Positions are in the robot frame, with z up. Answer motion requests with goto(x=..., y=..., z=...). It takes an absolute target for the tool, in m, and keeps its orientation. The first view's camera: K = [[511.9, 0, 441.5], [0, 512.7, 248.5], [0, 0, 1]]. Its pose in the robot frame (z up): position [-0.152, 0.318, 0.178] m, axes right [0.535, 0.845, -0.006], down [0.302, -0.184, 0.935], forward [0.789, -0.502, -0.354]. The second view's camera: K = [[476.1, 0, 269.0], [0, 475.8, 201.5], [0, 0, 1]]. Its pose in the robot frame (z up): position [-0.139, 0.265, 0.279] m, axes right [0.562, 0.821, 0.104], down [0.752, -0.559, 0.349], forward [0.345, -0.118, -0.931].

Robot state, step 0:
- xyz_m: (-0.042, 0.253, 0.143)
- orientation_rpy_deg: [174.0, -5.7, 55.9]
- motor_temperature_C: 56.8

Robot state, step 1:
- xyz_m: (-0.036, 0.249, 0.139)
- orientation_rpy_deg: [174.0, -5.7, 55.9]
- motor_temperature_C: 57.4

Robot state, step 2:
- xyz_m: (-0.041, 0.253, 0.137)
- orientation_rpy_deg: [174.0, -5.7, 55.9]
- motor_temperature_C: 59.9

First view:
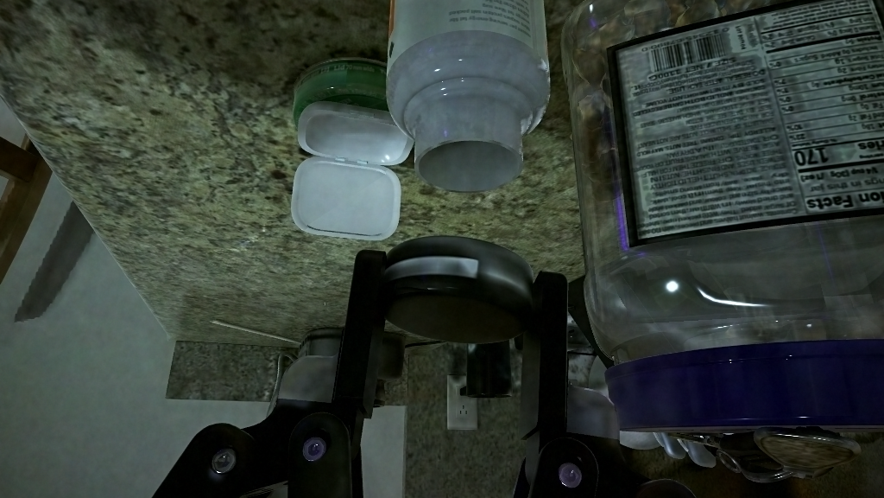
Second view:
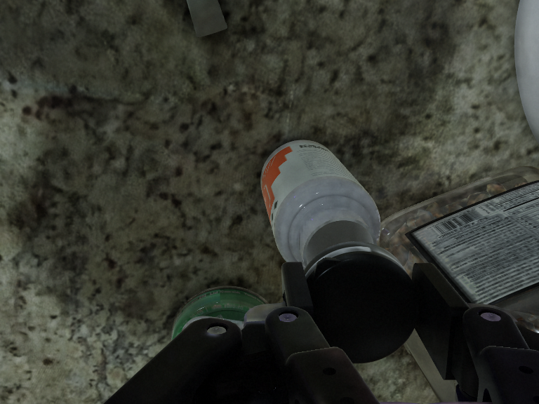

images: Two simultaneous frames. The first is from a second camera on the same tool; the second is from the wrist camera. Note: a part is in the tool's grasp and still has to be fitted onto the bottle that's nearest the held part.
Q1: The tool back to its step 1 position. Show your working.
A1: Now at (-0.041, 0.253, 0.137)
Move by (0.005, -0.004, 0.002)
x: -0.041 + 0.005 = -0.036
y: 0.253 - 0.004 = 0.249
z: 0.137 + 0.002 = 0.139
So: goto(x=-0.036, y=0.249, z=0.139)
